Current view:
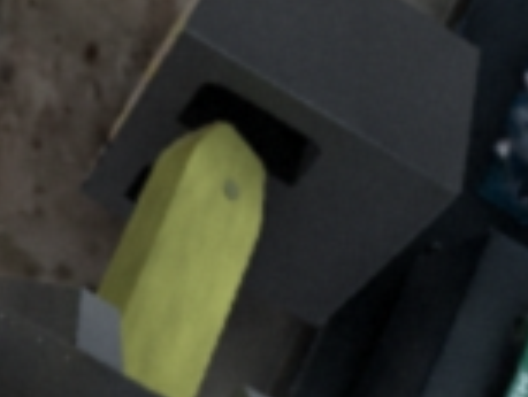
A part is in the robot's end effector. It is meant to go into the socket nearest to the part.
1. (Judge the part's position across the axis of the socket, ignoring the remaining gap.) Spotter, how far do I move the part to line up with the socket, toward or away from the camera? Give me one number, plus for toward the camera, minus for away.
+2 mm
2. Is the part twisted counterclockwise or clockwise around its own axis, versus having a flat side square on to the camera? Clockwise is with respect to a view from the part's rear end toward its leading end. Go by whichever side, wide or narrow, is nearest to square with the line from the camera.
Clockwise
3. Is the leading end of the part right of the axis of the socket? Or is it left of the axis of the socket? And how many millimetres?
Left, 2 mm
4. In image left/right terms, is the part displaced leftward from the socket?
Yes
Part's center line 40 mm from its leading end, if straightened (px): x=163, y=305
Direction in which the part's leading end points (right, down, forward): [0.29, -0.57, 0.77]
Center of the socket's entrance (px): x=250, y=133
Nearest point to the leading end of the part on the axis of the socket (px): x=246, y=143
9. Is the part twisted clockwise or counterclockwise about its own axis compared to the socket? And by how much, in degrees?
Clockwise, 25.0°
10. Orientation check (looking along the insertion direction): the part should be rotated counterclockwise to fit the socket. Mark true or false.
True
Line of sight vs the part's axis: 46.5°
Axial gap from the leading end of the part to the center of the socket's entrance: 3 mm
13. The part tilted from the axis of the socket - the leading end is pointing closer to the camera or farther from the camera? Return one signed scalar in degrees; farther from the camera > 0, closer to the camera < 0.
-2.9
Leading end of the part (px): x=231, y=146
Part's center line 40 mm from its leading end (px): x=159, y=311
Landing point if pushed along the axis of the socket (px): x=235, y=136
